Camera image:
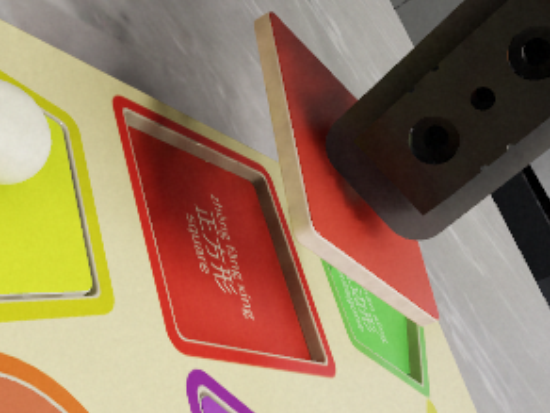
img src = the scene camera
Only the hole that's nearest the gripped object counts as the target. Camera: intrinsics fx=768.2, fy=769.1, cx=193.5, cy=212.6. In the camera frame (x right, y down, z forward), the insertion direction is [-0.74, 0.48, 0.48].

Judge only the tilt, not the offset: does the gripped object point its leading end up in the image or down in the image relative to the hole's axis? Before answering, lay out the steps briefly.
Leading end at (339, 177)
10 mm back along its center line: (394, 150)
If it were straight, that would be at (391, 145)
The difference has a component of 5.9 px down in the image
At about 6.28 px/mm, that's 5.9 / 6.28 = 0.9 mm
Its tail end leans asin(0.9 / 10) = 5° that way, so its leading end points up in the image
Final answer: Up

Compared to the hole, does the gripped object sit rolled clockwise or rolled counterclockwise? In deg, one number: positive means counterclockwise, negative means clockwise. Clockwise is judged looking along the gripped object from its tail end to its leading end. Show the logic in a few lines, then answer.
Across its leading end, its midline runs from (317, 82) to (366, 290)
Matched to the hole, that would run from (308, 74) to (375, 295)
So it's rolled about 9° clockwise
Final answer: -9

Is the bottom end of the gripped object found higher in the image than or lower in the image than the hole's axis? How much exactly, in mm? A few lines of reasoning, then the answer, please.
Leading end at (339, 177), hole at (229, 241)
Gap along the axis ≈ 24.1 mm
Pushed straight in, it lands at (229, 243)
Its miss has a component of 2.0 px down in the image
Scale that way ≈ 5.53 px/mm
Offset = 2.0 / 5.53 = 0.4 mm
Final answer: 0.4 mm lower

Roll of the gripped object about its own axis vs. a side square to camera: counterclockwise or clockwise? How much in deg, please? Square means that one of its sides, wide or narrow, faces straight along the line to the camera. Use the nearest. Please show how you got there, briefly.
Across its leading end, its midline runs from (317, 82) to (366, 290)
Square to the camera, that would run from (284, 63) to (395, 292)
So it's rolled about 36° clockwise
Final answer: 36° clockwise

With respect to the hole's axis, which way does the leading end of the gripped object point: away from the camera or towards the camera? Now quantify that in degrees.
0°

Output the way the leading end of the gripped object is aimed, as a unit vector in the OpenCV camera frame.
[-0.78, 0.40, 0.48]

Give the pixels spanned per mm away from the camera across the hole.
2.6

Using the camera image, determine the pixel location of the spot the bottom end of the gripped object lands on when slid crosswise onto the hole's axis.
(339, 174)
